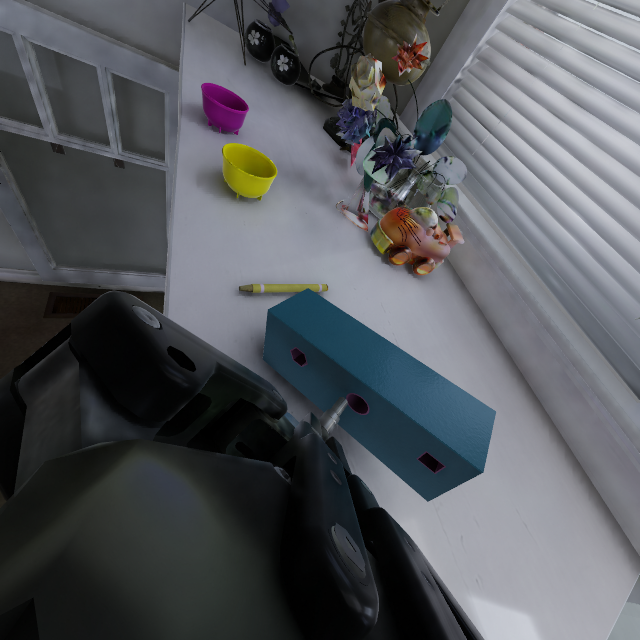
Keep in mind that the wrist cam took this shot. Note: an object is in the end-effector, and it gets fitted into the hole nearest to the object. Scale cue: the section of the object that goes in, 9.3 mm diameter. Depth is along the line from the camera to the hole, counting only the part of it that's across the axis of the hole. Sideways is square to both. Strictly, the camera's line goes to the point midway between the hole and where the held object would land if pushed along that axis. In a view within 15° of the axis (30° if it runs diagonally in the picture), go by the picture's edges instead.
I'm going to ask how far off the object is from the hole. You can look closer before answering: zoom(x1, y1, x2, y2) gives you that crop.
zoom(290, 340, 390, 440)
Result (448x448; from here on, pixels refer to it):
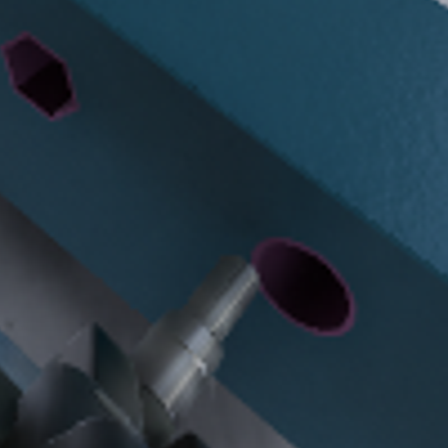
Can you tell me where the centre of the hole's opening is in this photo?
(302, 287)
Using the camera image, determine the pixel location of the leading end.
(241, 271)
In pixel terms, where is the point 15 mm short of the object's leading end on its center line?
(175, 360)
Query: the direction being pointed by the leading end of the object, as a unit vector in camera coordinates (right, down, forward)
[0.59, -0.51, 0.63]
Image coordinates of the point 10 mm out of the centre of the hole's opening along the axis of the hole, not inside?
(261, 339)
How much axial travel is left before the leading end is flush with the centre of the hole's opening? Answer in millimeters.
6 mm
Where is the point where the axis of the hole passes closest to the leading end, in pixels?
(278, 317)
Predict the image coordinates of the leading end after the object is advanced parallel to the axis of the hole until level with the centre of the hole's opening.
(266, 242)
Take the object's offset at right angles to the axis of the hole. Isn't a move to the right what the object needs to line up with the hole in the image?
Yes
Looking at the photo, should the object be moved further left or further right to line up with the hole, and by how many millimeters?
Further right, 7 mm
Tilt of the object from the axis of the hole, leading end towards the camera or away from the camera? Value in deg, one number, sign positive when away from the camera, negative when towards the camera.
-4.4
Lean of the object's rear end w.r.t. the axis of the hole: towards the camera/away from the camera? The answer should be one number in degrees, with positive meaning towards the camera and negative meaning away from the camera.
-4.4
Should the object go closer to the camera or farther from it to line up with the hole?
Farther
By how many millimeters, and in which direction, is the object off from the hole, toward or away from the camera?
2 mm toward the camera
